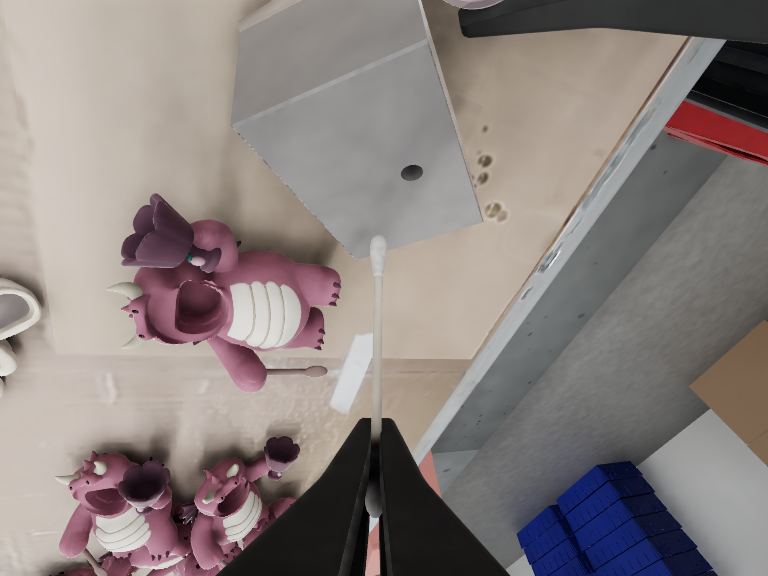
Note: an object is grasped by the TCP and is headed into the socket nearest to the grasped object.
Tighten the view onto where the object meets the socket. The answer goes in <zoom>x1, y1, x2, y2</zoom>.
<zoom>270, 110, 520, 360</zoom>
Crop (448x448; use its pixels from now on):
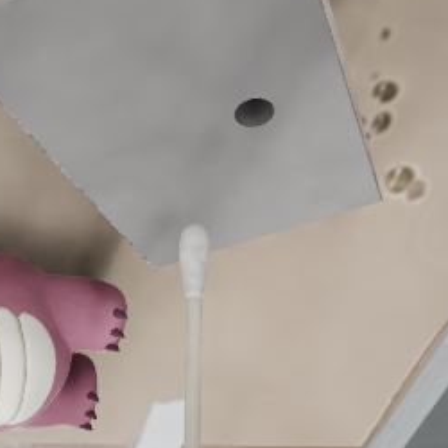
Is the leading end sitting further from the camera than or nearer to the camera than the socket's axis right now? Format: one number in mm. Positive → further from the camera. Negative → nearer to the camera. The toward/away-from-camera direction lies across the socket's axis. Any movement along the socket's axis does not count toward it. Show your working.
Leading end at [195, 223], socket at [254, 113]
Gap along the axis ≈ 9.5 mm
Pushed straight in, it lands at [189, 177]
Its miss has a component of 53.4 px further from the camera
Scale that way ≈ 4.09 px/mm
Offset = 53.4 / 4.09 = 13.1 mm
=> 13.1
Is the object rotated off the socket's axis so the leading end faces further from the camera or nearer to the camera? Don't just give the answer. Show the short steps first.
If it were straight, the object would be seen about 55° from end-on
It's seen about 58° from end-on
Its back end leans 58 - 55 = 3° further from the camera, so its leading end points nearer to the camera
=> Nearer
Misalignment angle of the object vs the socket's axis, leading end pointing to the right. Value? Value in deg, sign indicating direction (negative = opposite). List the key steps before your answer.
Leading end at [195, 223]
30 mm back along its center line: [193, 397]
If it were straight, that would be at [214, 393]
The difference has a component of 22.3 px to the left
At about 6.83 px/mm, that's 22.3 / 6.83 = 3.3 mm
Its back end leans asin(3.3 / 30) = 6° that way, so its leading end points to the right
=> 6
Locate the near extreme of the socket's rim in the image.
[253, 98]
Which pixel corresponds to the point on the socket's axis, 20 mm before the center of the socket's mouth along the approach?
[273, 220]
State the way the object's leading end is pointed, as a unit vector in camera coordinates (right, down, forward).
[0.00, -0.91, 0.42]
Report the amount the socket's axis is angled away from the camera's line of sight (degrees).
48
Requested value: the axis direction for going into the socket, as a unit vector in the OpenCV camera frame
[-0.10, -0.88, 0.46]
